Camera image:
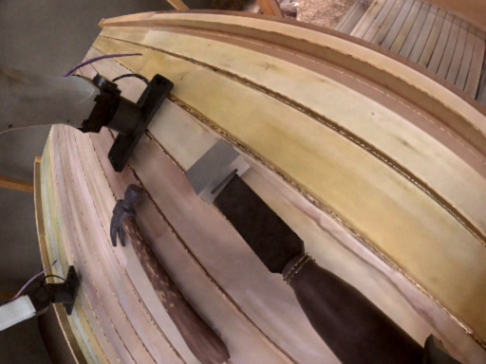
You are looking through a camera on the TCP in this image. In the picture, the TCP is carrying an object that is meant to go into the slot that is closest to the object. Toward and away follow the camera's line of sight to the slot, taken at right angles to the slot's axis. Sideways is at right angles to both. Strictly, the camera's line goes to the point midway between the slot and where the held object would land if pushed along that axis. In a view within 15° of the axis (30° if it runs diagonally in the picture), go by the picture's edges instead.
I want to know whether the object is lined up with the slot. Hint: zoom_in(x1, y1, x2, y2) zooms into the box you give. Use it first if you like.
zoom_in(170, 120, 330, 280)
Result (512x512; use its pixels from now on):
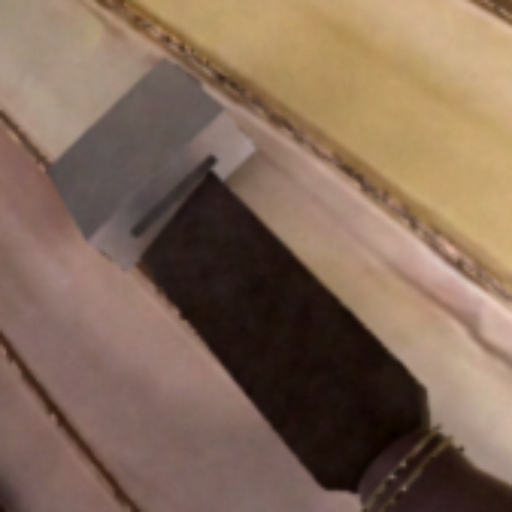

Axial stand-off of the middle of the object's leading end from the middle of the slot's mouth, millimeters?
4.1 mm

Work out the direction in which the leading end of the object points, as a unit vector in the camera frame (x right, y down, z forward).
[-0.49, -0.47, 0.73]

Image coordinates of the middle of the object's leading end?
[175, 214]

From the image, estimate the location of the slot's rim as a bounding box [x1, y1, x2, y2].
[127, 151, 220, 240]

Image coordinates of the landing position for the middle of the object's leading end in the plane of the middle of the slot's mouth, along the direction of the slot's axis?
[170, 207]

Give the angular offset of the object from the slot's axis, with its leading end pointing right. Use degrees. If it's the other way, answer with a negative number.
-1.1

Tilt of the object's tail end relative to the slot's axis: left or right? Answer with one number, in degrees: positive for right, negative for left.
1.1

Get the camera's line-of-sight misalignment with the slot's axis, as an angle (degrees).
40.0

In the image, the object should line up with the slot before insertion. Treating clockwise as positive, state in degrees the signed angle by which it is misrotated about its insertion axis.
-8.8°

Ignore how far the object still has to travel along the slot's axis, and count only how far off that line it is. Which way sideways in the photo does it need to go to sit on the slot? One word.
right

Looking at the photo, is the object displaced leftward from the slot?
Yes

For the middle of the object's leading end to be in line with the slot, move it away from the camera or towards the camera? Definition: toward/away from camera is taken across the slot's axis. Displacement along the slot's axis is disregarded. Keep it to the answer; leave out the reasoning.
towards

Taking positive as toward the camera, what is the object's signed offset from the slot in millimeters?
-2.7 mm

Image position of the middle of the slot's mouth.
[173, 196]
